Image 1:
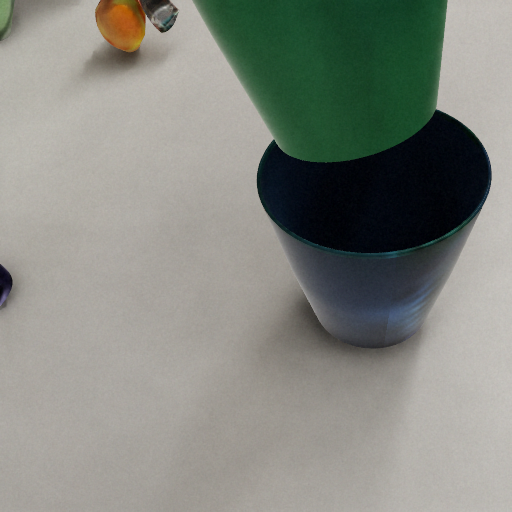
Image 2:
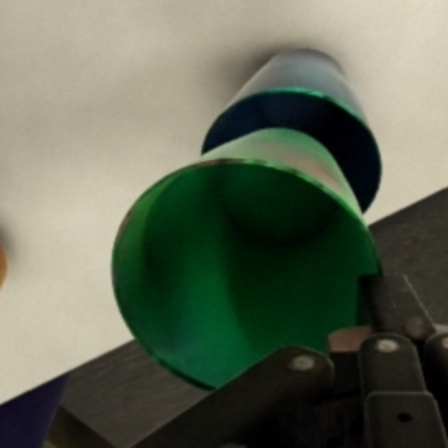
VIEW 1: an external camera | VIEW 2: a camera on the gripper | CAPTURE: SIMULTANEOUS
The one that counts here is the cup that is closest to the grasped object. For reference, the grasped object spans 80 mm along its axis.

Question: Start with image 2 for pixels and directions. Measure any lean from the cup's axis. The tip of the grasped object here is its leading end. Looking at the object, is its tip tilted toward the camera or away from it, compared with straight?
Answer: away
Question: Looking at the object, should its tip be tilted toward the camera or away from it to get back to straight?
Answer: toward
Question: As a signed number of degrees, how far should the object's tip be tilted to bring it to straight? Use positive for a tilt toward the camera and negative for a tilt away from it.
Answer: +13°
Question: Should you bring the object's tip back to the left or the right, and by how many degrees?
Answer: The left, 3°
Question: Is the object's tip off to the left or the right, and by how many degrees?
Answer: The right, 3°
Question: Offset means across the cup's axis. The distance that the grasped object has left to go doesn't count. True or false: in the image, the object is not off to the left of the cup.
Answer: False
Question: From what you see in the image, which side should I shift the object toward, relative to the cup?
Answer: The right
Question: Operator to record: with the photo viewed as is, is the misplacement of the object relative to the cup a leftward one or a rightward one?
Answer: Leftward
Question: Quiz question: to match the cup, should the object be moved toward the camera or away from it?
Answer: Away from it
